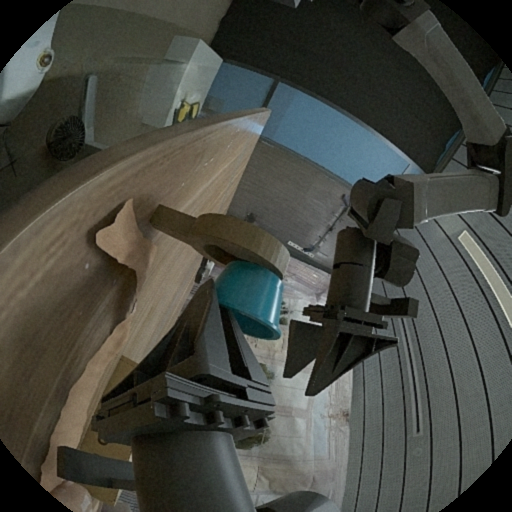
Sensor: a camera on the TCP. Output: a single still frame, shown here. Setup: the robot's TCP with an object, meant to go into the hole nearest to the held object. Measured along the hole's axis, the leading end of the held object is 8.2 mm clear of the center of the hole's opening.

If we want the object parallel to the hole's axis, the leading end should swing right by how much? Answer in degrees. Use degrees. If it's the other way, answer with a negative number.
-1
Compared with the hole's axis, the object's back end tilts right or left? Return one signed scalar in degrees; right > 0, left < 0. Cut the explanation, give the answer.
-1
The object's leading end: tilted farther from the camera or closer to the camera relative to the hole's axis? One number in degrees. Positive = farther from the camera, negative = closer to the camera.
13
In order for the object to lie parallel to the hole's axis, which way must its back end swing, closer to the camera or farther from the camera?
Farther
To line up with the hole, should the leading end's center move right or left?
Left
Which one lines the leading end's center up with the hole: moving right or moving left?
Left
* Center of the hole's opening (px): (233, 261)
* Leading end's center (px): (254, 279)
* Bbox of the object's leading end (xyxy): [225, 260, 283, 294]
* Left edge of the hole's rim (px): (203, 248)
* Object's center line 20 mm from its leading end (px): (245, 298)
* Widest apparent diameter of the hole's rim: 67 px
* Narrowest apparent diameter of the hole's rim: 17 px
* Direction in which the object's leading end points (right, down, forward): [0.34, -0.79, 0.51]
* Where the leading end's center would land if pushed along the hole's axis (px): (257, 270)
